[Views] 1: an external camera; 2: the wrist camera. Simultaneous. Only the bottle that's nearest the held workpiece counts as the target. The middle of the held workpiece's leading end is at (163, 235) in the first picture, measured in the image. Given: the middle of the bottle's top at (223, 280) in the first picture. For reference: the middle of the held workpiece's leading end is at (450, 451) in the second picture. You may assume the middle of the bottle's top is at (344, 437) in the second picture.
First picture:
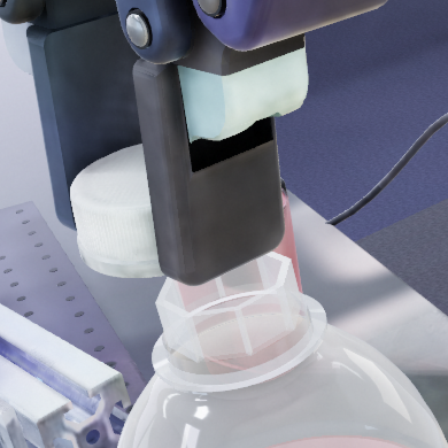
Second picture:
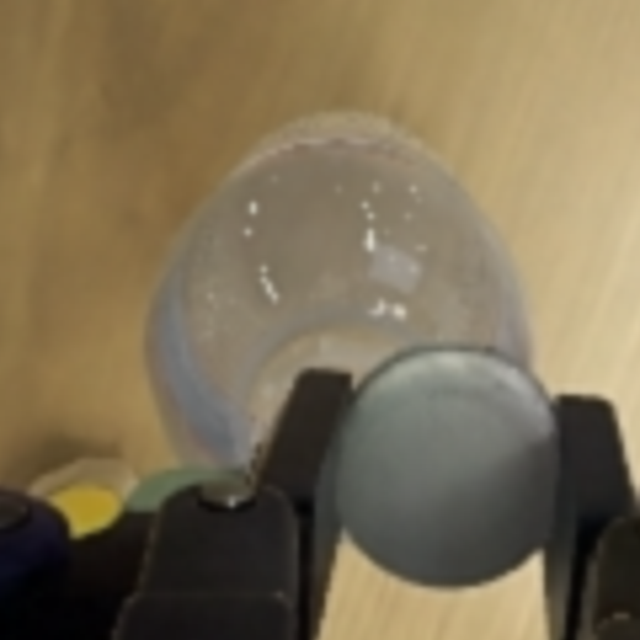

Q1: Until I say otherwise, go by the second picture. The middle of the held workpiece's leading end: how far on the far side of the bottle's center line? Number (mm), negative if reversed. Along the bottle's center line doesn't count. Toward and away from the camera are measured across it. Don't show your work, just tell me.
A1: 1.5
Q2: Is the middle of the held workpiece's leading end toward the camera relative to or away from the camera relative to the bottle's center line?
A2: away
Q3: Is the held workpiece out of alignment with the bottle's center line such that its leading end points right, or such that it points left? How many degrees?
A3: 5 deg right
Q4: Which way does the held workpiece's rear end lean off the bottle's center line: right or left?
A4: left
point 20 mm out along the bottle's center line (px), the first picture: (194, 173)
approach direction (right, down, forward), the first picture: [0.20, 0.90, 0.38]
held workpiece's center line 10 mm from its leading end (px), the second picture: (449, 479)
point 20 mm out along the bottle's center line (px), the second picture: (343, 490)
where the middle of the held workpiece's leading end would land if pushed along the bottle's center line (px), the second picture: (446, 436)
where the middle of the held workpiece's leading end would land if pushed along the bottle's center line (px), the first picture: (172, 267)
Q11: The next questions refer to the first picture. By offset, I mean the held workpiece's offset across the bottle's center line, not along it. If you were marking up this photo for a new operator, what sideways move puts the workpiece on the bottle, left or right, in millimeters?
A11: Right, 7.7 mm
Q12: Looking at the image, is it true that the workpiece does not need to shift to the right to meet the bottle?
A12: No
